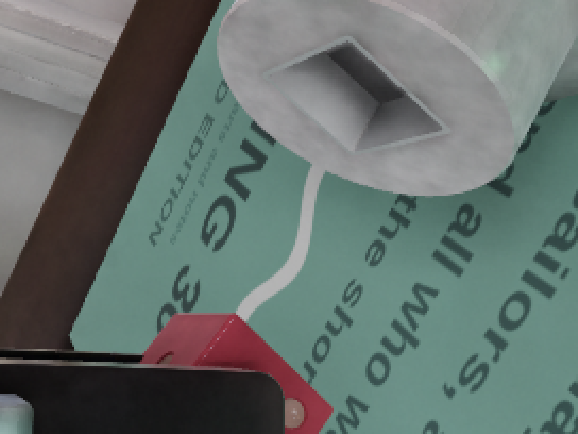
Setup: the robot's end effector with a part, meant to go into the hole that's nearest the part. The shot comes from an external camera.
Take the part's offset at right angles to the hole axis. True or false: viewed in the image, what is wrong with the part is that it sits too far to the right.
True

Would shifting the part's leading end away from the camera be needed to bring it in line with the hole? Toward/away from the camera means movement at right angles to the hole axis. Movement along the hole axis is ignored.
no

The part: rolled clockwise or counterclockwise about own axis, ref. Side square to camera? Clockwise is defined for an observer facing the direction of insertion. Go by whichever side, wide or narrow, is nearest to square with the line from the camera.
clockwise

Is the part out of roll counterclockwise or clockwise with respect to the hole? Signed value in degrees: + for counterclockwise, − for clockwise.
3

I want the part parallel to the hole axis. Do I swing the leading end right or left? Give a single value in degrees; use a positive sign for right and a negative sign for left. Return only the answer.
-5

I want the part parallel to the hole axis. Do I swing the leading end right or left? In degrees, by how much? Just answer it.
5° left

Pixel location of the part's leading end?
[250, 357]

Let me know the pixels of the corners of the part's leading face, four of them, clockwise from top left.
[174, 311], [236, 310], [337, 409], [262, 396]

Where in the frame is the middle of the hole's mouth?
[350, 101]
